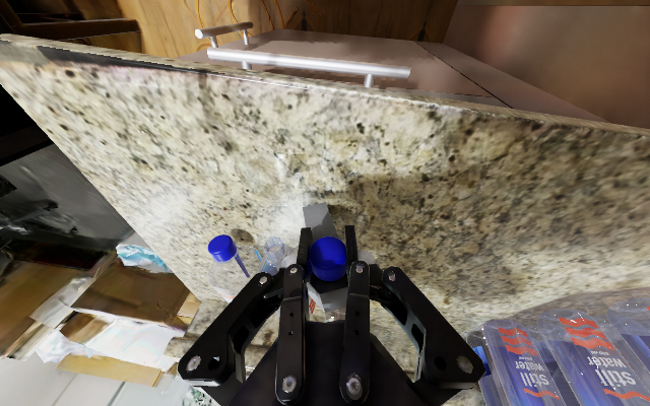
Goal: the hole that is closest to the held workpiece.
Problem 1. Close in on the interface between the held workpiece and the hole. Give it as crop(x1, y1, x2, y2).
crop(290, 200, 400, 310)
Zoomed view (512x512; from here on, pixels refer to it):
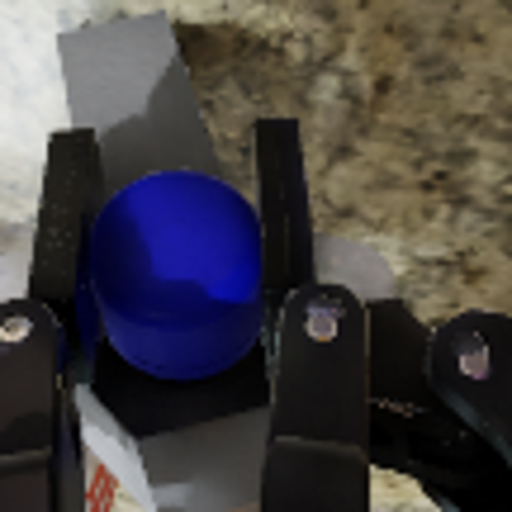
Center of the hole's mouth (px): (183,297)
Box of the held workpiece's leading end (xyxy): [102, 227, 269, 381]
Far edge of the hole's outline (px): (170,221)
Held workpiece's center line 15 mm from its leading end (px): (176,253)
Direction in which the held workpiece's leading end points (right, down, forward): [0.11, 0.71, 0.70]
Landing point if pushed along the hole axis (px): (186,305)
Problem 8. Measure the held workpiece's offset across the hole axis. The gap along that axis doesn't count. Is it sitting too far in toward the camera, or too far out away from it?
Too far in toward the camera
